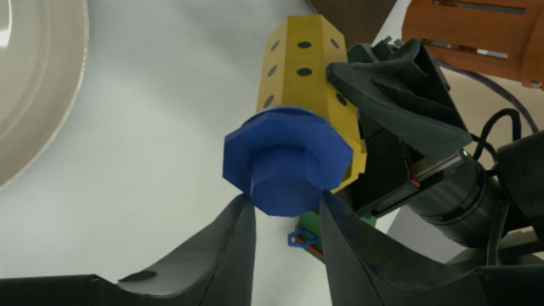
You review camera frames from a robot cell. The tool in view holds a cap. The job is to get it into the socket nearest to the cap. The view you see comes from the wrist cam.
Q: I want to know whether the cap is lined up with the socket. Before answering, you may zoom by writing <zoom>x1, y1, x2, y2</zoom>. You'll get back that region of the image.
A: <zoom>140, 0, 380, 240</zoom>
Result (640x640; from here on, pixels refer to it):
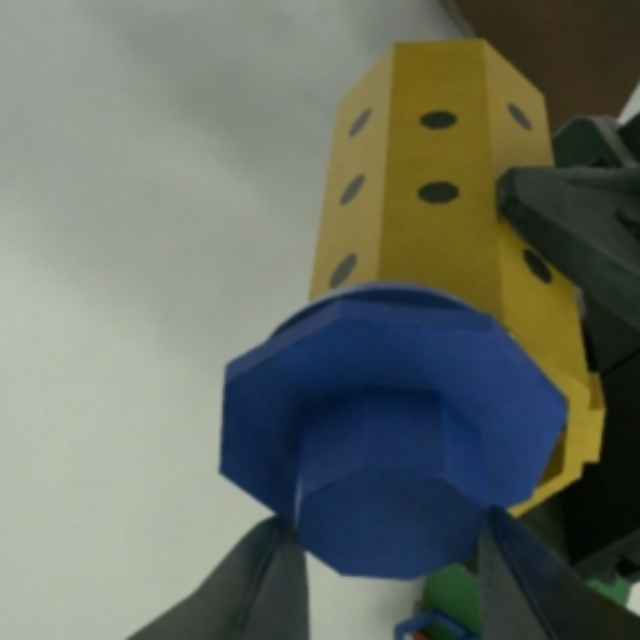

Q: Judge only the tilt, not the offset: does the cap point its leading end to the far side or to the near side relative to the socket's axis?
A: near side

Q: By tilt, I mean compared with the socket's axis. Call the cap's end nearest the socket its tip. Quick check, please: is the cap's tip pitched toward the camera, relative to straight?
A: Yes

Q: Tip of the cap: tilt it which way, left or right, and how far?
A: 3° to the right

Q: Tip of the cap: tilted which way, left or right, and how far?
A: 3° to the left

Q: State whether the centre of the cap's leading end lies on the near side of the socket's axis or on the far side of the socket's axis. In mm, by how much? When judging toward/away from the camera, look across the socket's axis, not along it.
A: 17 mm to the near side

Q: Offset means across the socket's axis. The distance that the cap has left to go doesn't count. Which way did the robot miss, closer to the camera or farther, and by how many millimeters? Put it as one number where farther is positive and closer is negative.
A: -17 mm
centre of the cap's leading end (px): (385, 368)
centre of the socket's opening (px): (440, 438)
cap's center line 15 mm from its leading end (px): (387, 446)
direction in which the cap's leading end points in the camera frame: [0.00, -0.75, 0.67]
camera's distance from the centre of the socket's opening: 16.6 cm
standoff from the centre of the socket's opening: 3 mm
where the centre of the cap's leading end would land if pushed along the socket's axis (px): (386, 355)
